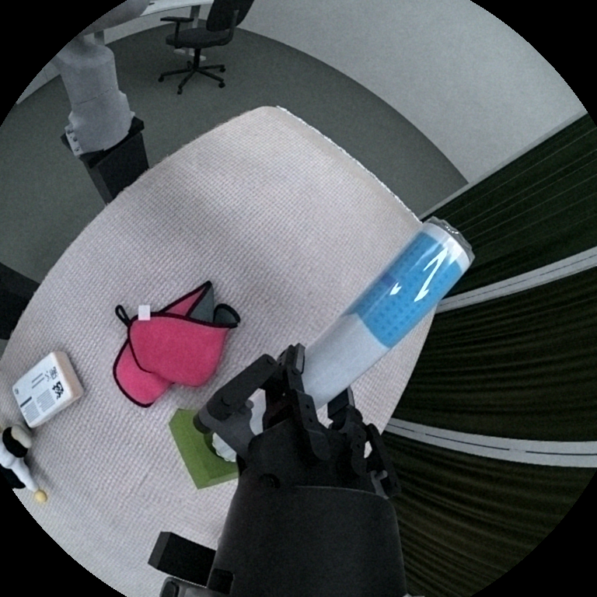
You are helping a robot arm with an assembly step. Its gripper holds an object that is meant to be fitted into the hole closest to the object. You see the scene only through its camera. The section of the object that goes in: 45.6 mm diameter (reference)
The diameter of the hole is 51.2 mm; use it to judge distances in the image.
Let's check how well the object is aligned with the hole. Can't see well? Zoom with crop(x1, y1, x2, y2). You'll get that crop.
crop(180, 280, 390, 490)
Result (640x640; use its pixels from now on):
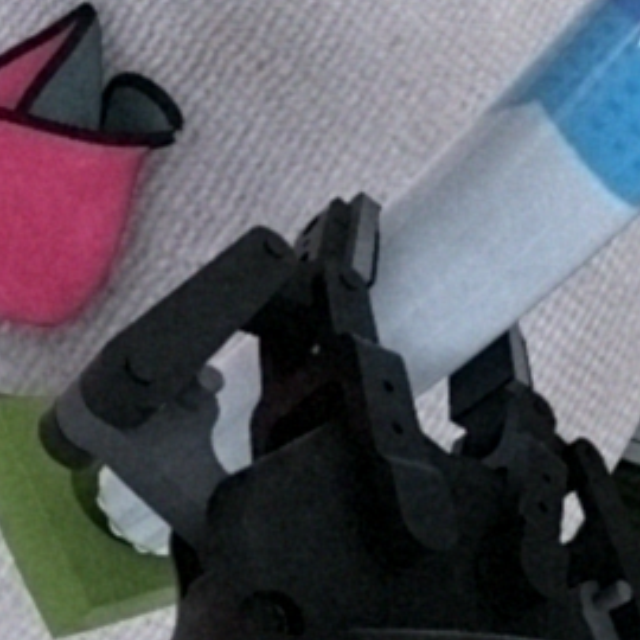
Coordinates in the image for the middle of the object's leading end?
(150, 503)
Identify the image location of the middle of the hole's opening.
(130, 493)
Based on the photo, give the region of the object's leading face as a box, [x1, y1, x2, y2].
[97, 452, 200, 555]
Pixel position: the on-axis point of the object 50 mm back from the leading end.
(219, 452)
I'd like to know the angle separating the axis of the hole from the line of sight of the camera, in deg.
44 degrees
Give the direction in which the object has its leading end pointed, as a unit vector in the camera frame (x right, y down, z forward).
[-0.64, 0.71, 0.29]
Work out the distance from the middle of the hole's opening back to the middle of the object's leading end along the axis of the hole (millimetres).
5.0 mm
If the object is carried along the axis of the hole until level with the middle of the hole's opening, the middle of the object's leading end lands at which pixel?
(143, 509)
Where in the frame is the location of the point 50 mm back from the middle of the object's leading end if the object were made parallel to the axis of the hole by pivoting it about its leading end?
(220, 433)
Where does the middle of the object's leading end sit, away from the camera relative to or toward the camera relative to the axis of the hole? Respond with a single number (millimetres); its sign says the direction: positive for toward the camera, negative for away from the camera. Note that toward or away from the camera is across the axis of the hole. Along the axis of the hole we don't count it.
1.5
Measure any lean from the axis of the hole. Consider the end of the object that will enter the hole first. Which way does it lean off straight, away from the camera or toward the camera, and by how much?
Away from the camera, 9°
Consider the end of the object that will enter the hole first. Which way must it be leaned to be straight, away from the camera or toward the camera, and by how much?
Toward the camera, 9°
